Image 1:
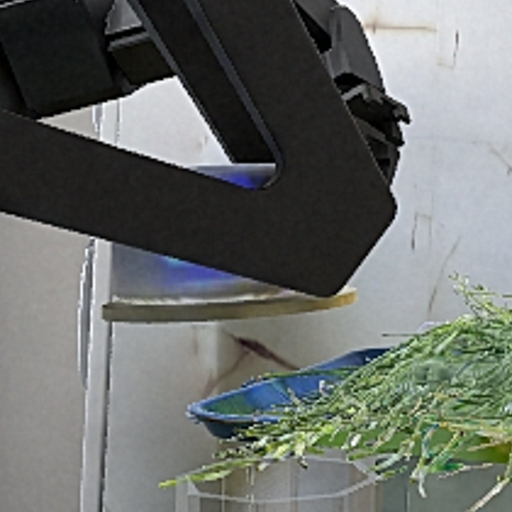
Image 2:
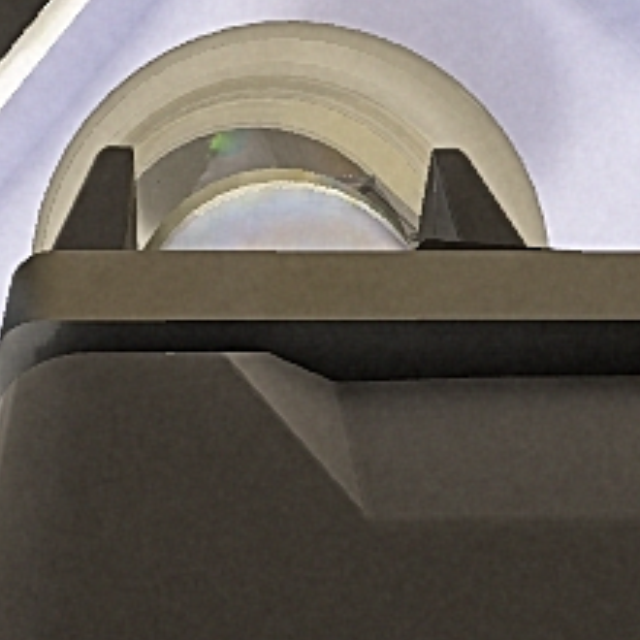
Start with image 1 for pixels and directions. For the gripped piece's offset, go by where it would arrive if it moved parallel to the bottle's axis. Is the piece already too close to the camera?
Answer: No
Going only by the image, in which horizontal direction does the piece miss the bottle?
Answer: Leftward
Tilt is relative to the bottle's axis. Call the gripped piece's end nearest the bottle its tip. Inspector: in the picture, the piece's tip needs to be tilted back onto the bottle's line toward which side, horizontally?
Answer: Left
